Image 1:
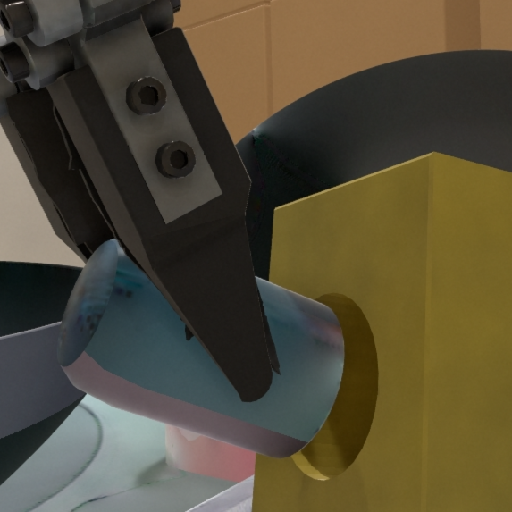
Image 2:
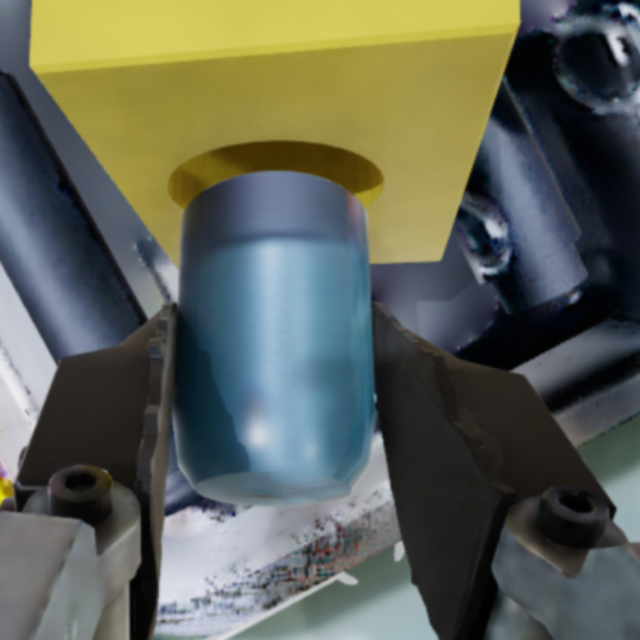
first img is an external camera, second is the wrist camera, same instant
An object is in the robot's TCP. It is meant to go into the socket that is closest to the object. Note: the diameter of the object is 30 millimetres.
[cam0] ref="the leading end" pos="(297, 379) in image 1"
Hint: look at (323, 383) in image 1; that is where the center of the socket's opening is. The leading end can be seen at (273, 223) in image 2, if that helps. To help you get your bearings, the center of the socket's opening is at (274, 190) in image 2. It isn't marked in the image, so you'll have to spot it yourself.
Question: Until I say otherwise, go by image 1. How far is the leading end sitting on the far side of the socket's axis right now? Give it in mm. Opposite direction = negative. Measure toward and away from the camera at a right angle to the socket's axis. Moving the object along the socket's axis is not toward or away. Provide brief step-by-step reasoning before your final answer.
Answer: Image 1: leading end at (297, 379), socket at (323, 383)
Image 2: leading end at (273, 223), socket at (274, 190)
Let g be the gap along the axis, d the offset away from image 1's camera, and s the offset downward in image 1
s ≈ -0.2 mm
In image 1 it looks 5.0 mm out along the axis: 0.84 g + 0.54 d = 5.0
In image 2 it looks -0.2 mm across the axis (right is positive): -1.0 d + 0.03 s = -0.2
Solving: g = 5.8 mm, d = 0.2 mm
Answer: 0.2

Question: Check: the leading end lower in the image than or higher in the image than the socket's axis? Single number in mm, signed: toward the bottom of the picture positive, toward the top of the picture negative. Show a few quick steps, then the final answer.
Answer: Leading end at (297, 379), socket at (323, 383)
Gap along the axis ≈ 5.8 mm
Pushed straight in, it lands at (323, 382)
Its miss has a component of 1.3 px toward the top of the picture
Scale that way ≈ 5.31 px/mm
Offset = 1.3 / 5.31 = 0.2 mm
Answer: -0.2

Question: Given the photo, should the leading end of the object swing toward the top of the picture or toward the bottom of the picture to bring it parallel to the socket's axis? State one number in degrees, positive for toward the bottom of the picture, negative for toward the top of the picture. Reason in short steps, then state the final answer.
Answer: Leading end at (297, 379)
30 mm back along its center line: (160, 329)
If it were straight, that would be at (152, 362)
The difference has a component of 33.7 px toward the top of the picture
At about 5.79 px/mm, that's 33.7 / 5.79 = 5.8 mm
Its tail end leans asin(5.8 / 30) = 11° that way, so its leading end points toward the bottom of the picture
Answer: -11

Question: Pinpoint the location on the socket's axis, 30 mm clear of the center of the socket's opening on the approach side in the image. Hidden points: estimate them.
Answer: (182, 367)

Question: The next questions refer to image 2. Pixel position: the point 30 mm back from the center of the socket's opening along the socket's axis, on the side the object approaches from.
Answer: (274, 370)

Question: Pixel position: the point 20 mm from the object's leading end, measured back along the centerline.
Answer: (273, 336)

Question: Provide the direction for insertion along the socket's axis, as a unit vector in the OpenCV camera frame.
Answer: [0.01, -0.99, 0.13]

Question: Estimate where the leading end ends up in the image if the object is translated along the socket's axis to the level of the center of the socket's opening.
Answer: (273, 189)
